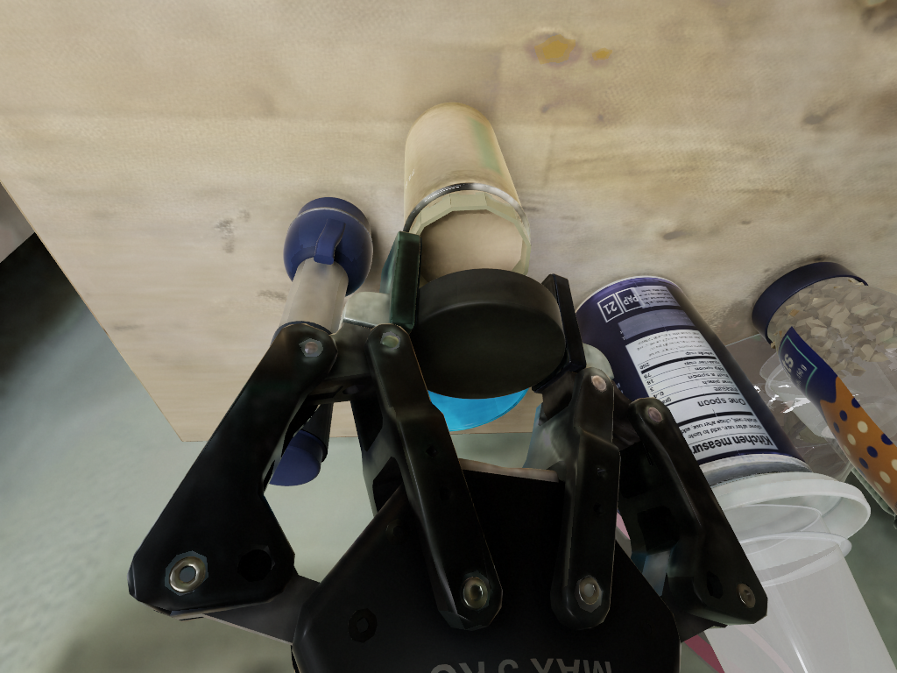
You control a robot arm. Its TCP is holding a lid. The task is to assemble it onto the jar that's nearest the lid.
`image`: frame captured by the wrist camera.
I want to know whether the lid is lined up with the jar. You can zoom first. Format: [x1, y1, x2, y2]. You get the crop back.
[330, 160, 600, 430]
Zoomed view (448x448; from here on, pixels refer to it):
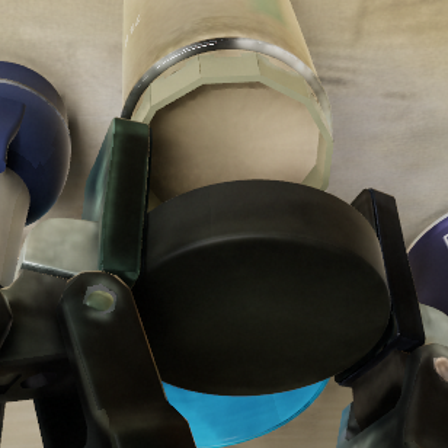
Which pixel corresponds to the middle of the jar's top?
[229, 169]
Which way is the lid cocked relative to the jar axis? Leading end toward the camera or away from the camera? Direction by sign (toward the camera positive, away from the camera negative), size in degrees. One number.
+8
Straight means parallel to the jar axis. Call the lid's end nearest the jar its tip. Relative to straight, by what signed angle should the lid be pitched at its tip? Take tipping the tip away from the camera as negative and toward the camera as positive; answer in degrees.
-8°
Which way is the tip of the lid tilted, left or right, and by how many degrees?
Right, 3 degrees
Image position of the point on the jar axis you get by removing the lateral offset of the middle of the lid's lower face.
[241, 253]
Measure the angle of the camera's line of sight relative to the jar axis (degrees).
35°
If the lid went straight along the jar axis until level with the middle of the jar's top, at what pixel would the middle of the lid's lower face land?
[235, 187]
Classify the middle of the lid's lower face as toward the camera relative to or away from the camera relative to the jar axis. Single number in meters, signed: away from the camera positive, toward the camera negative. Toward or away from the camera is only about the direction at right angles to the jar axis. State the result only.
+0.0051
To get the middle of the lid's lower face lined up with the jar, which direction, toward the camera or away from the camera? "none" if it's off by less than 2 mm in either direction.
toward
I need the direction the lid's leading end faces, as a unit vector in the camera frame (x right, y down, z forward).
[-0.01, -0.79, 0.62]
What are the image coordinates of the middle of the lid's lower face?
[247, 272]
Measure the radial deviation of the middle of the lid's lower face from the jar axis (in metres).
0.0051 m
